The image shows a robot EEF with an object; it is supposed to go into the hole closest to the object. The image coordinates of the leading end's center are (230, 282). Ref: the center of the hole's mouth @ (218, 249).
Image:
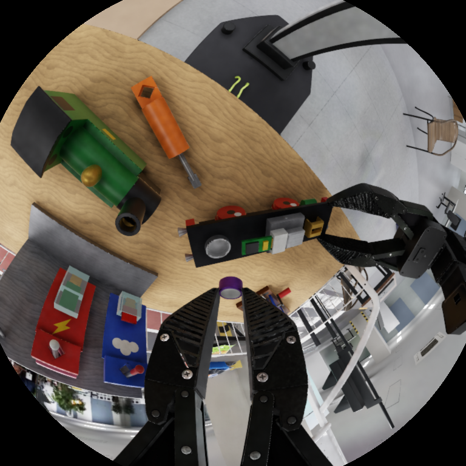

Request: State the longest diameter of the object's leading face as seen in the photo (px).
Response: 24 px
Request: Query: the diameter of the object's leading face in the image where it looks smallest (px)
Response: 13 px
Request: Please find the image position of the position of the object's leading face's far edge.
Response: (233, 289)
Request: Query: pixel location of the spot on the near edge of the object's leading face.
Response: (228, 275)
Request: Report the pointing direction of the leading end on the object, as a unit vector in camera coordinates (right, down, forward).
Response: [0.01, -0.63, 0.77]
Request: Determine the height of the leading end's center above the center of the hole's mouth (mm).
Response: 36.2 mm
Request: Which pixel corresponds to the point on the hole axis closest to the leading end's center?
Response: (228, 279)
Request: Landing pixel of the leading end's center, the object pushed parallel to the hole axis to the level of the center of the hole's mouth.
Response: (220, 252)
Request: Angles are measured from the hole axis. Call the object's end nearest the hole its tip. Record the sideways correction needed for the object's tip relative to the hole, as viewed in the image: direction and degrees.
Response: Left, 17°
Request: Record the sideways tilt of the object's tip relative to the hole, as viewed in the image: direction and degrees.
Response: Right, 17°
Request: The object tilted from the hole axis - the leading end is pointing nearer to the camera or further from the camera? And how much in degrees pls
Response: 0°
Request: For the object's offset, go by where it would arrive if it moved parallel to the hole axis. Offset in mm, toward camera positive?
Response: -4.5 mm
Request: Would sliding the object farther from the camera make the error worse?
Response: Yes
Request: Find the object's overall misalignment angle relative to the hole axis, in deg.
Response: 17°
